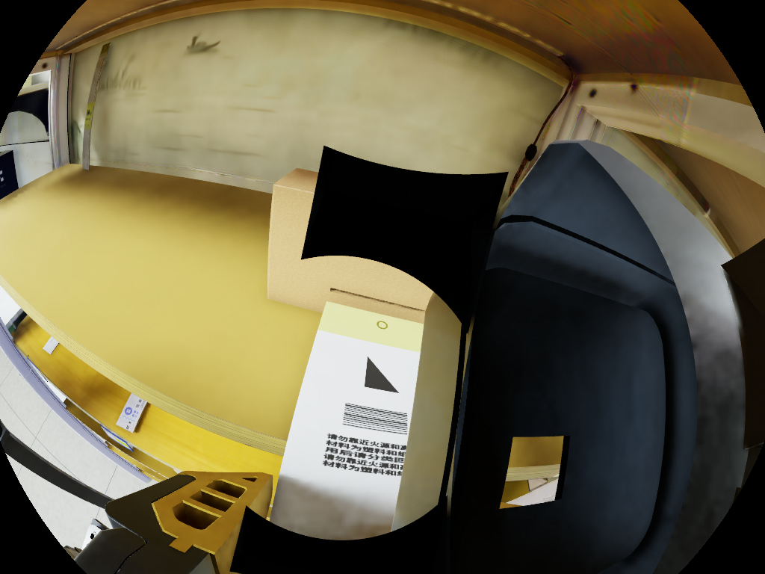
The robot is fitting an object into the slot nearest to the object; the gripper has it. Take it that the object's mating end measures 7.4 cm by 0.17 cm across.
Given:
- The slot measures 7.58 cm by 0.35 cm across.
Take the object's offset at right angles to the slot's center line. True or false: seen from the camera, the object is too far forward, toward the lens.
True
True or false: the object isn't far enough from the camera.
True
